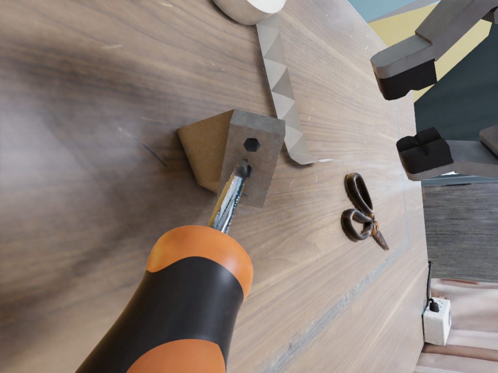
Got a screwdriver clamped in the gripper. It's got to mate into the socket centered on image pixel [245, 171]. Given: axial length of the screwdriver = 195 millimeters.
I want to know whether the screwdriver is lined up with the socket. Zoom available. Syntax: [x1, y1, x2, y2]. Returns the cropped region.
[210, 120, 310, 220]
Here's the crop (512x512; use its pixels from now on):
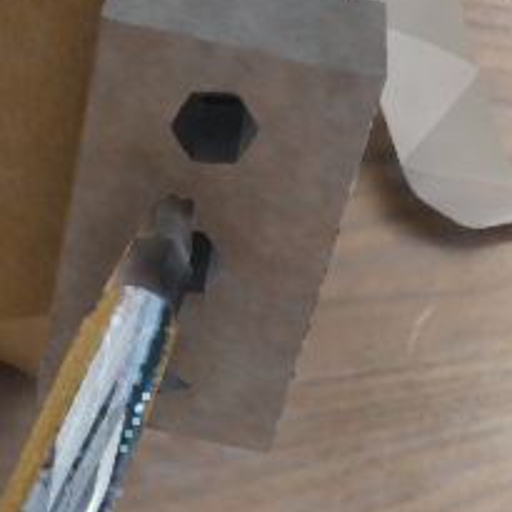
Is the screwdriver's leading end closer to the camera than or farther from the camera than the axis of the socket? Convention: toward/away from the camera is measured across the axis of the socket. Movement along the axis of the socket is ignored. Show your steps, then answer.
Leading end at (180,203), socket at (182,261)
Gap along the axis ≈ 4.3 mm
Pushed straight in, it lands at (184,183)
Its miss has a component of 77.4 px closer to the camera
Scale that way ≈ 7.7 px/mm
Offset = 77.4 / 7.7 = 10.1 mm
Answer: closer
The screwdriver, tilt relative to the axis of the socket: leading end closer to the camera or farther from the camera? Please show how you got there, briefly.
Leading end at (180,203)
30 mm back along its center line: (119,357)
If it were straight, that would be at (144,379)
The difference has a component of 15.7 px closer to the camera
At about 8.84 px/mm, that's 15.7 / 8.84 = 1.8 mm
Its tail end leans asin(1.8 / 30) = 3° that way, so its leading end points farther from the camera
Answer: farther
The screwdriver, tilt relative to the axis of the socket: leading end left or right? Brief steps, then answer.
Leading end at (180,203)
30 mm back along its center line: (119,357)
If it were straight, that would be at (144,379)
The difference has a component of 28.0 px left
At about 11.36 px/mm, that's 28.0 / 11.36 = 2.5 mm
Its tail end leans asin(2.5 / 30) = 5° that way, so its leading end points right
Answer: right
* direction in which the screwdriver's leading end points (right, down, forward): [0.17, -0.53, 0.83]
